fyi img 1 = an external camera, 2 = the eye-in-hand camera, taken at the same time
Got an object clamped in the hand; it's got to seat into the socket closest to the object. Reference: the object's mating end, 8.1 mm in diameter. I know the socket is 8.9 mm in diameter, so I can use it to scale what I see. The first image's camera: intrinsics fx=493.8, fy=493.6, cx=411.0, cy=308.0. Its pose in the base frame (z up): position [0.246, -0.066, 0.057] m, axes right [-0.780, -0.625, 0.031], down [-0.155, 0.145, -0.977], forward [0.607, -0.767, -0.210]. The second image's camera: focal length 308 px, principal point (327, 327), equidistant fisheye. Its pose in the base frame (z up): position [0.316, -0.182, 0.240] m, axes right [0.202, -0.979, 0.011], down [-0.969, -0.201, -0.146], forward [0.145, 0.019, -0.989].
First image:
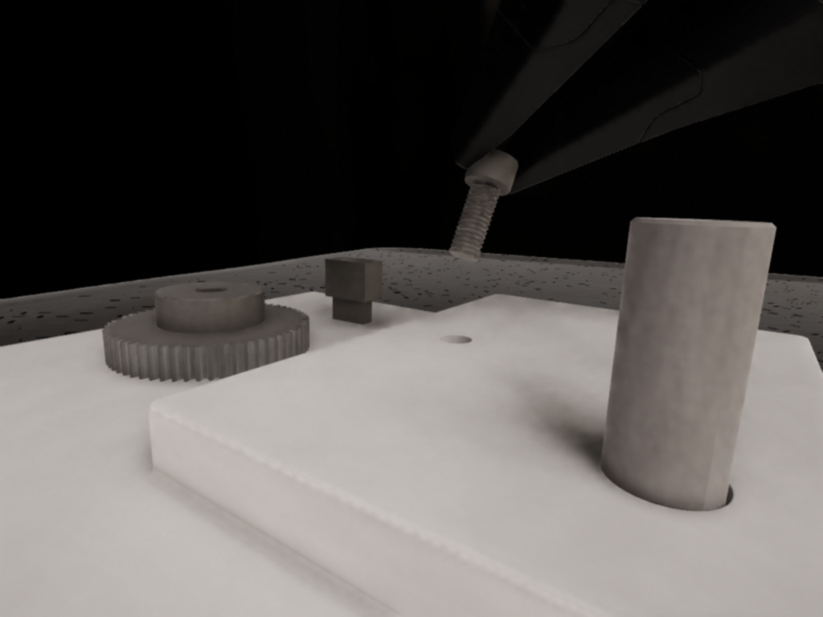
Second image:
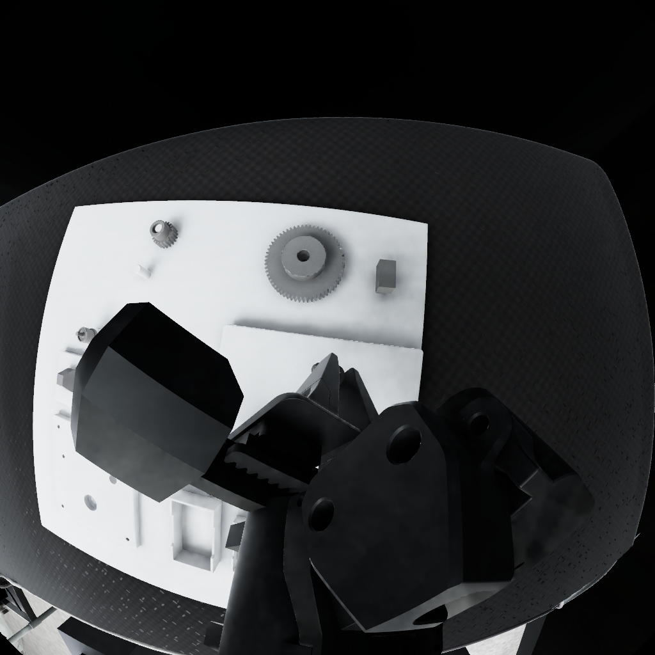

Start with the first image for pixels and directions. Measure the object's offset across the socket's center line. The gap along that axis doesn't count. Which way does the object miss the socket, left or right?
right
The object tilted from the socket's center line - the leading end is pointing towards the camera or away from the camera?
Towards
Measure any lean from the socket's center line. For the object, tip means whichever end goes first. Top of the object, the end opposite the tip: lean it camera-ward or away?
Camera-ward
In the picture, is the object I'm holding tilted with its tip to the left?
Yes
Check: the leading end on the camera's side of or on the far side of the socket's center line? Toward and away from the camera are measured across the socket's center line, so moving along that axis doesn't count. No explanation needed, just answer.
Camera's side
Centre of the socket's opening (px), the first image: (455, 338)
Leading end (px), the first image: (463, 256)
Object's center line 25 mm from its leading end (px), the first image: (492, 169)
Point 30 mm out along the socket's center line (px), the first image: (461, 230)
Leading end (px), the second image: (316, 369)
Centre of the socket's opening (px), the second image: (318, 368)
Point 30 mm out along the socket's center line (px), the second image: (318, 367)
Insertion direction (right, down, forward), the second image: [-0.01, 0.15, 0.99]
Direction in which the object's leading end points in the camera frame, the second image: [-0.38, 0.00, 0.92]
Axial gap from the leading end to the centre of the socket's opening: 23.1 mm
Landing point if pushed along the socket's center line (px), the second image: (317, 369)
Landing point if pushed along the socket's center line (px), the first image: (458, 340)
